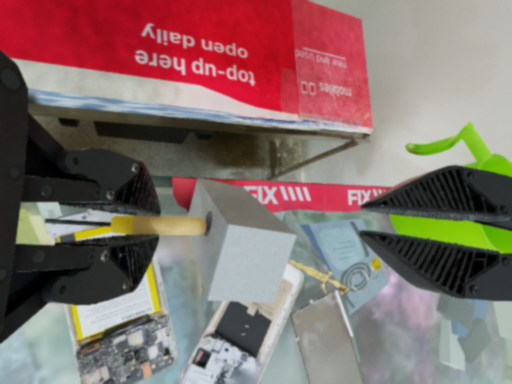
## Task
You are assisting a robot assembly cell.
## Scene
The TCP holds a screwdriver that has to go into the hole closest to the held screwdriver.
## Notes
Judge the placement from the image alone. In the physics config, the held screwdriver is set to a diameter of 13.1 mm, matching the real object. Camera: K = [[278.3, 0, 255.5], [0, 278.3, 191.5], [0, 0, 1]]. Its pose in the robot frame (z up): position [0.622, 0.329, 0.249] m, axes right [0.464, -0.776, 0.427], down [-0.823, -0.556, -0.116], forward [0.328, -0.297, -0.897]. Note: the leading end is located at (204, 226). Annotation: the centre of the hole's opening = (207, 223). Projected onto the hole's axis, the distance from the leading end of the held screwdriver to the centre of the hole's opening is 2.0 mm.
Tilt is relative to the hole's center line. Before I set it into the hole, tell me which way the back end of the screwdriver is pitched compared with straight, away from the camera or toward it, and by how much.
Toward the camera by 3.2°
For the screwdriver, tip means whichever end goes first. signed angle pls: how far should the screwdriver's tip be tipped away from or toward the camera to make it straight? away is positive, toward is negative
-3.2°
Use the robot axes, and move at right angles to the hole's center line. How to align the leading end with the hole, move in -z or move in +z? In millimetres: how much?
Hard to tell from this view: somewhere between 4.0 mm -z and 8.0 mm +z. A closer look or another angle would help.
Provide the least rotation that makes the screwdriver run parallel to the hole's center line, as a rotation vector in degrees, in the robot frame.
[-3, -1, -7]
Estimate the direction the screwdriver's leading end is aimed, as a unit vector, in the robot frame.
[0.50, -0.86, -0.05]
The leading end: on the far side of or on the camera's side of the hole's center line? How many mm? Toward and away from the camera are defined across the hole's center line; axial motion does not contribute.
Can't tell exactly from this view: somewhere between 0.0 mm and 12.0 mm to the far side. I'd look again from closer, or from another side.
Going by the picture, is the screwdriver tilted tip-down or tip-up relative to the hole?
tip-up
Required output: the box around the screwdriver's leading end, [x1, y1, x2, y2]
[201, 218, 206, 233]
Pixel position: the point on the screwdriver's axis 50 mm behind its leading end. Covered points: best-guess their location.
(131, 224)
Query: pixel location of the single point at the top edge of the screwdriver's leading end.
(204, 218)
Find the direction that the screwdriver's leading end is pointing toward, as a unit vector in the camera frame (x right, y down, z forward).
[0.88, 0.07, 0.47]
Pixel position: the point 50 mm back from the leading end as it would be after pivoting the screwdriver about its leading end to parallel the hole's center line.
(132, 215)
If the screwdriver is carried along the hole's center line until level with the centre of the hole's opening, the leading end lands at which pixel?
(206, 226)
